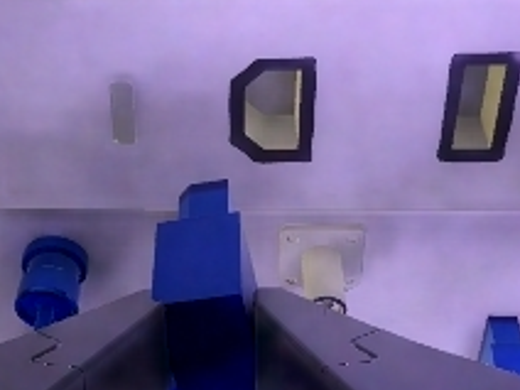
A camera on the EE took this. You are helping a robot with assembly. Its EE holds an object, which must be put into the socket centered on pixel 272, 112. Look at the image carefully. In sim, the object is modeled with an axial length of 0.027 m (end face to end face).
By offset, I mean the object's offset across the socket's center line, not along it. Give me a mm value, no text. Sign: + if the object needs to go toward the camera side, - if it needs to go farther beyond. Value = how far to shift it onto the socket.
-3.2
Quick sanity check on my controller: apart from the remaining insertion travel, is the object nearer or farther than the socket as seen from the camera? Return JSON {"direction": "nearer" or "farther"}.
{"direction": "nearer"}
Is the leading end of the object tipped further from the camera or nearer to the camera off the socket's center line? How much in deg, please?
2 degrees further
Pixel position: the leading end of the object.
(212, 222)
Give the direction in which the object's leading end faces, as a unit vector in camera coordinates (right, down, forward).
[0.03, -0.59, 0.80]
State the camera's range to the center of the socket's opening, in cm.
18.6 cm
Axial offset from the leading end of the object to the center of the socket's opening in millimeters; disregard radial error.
33.0 mm
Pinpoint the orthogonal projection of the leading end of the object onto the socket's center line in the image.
(277, 237)
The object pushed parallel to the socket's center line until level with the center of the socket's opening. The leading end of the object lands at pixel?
(215, 99)
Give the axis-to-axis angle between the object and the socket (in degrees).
2
